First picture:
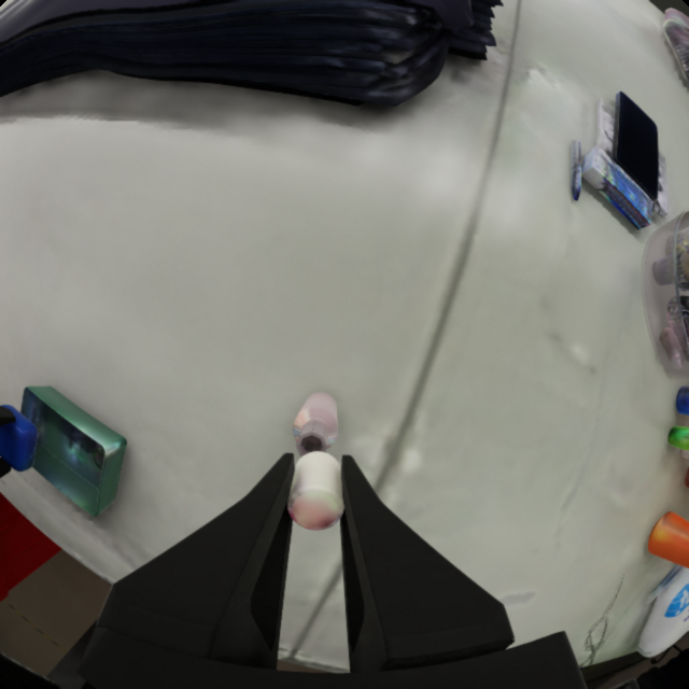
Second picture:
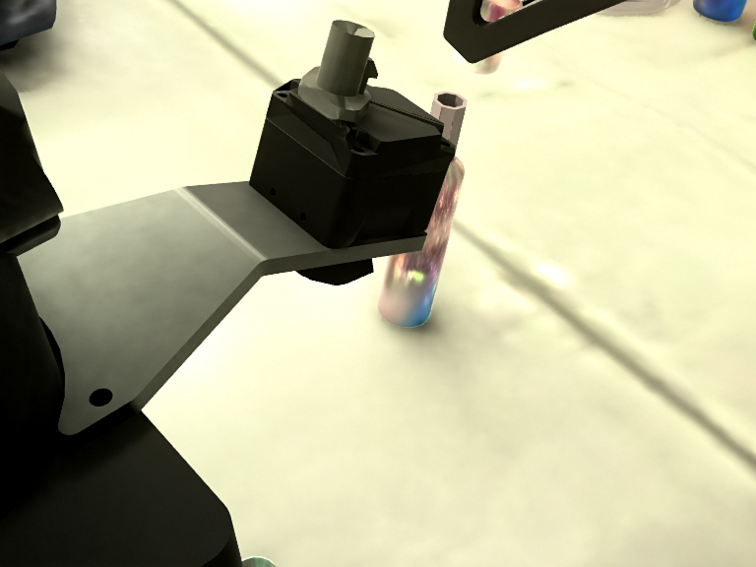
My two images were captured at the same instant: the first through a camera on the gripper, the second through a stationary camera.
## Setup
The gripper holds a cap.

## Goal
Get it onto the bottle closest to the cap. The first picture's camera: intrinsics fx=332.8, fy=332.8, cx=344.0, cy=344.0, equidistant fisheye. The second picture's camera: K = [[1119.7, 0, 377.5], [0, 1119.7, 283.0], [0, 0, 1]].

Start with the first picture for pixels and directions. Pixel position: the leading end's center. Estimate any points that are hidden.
(318, 470)

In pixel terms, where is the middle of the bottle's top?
(311, 446)

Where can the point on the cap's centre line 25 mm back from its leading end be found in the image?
(315, 508)

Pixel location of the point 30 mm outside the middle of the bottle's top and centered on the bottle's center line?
(305, 471)

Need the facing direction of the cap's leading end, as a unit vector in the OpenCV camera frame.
[-0.04, -0.10, 0.99]

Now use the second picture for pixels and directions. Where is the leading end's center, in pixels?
(475, 62)

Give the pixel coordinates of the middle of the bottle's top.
(450, 100)

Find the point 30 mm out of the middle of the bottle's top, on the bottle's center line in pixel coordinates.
(467, 23)

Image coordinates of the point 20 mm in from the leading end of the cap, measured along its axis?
(494, 12)

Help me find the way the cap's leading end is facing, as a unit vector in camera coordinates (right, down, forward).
[-0.27, 0.71, 0.65]

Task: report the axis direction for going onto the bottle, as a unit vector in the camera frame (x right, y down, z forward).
[-0.15, 0.77, 0.62]

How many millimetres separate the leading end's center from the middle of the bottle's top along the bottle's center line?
16 mm

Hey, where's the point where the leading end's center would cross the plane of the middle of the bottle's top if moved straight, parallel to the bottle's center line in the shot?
(466, 101)

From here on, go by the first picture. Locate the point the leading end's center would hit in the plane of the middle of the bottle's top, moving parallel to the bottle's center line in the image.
(319, 457)

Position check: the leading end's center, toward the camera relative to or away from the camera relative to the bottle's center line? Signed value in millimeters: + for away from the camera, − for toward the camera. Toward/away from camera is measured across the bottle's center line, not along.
4

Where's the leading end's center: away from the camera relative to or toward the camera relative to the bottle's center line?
away

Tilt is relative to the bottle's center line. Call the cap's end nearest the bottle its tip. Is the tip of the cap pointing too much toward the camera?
Yes

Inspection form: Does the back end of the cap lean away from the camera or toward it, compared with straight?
The back end leans 7.3° away from the camera.

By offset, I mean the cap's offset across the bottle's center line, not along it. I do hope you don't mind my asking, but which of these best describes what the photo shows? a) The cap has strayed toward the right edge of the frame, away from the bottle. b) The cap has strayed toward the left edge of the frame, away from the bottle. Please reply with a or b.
a

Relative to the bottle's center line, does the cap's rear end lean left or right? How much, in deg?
right, 1.8°

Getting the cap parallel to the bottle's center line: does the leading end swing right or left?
right
